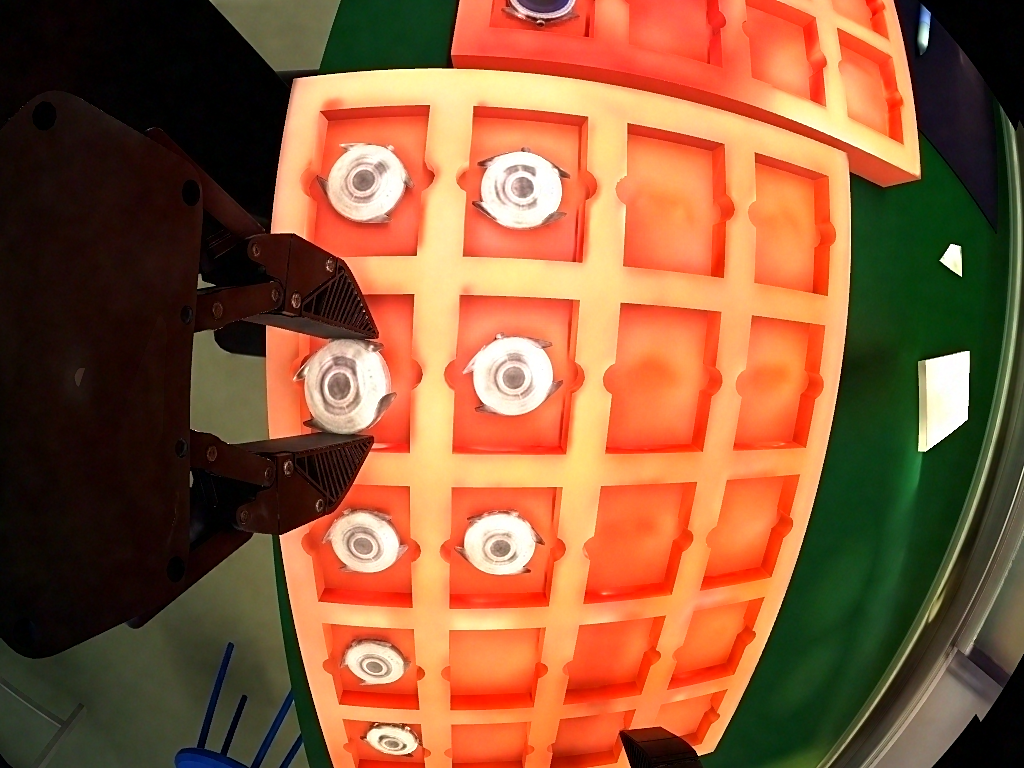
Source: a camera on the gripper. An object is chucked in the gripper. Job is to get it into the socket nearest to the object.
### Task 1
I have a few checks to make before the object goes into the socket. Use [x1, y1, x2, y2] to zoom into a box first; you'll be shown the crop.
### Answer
[210, 250, 480, 520]
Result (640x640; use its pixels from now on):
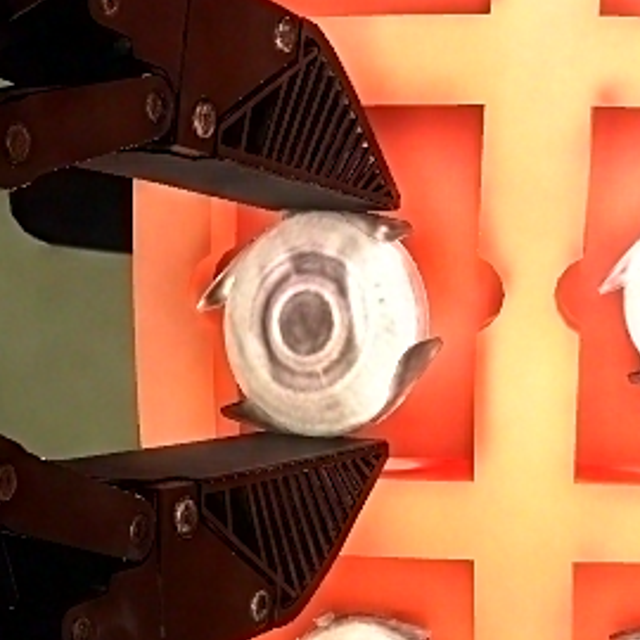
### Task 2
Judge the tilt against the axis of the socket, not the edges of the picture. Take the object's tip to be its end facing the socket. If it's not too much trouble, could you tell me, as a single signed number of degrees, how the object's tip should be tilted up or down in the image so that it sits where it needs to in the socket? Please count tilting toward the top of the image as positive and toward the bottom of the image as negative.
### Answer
+12°
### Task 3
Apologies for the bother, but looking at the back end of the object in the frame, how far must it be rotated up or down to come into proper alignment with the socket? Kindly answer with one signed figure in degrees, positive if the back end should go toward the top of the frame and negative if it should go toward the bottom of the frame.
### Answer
-12°
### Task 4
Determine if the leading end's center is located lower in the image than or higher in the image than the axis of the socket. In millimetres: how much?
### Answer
Lower, 0.6 mm
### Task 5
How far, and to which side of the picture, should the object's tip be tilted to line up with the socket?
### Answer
14° to the left
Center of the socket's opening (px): (340, 297)
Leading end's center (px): (333, 324)
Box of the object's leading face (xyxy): [243, 213, 432, 434]
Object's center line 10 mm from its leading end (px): (306, 322)
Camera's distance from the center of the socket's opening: 23.9 cm
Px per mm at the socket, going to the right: 4.4
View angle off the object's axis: 30 deg
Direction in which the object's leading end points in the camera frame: [0.17, 0.03, 0.99]
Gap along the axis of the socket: 27.9 mm
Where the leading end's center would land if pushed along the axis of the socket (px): (367, 299)
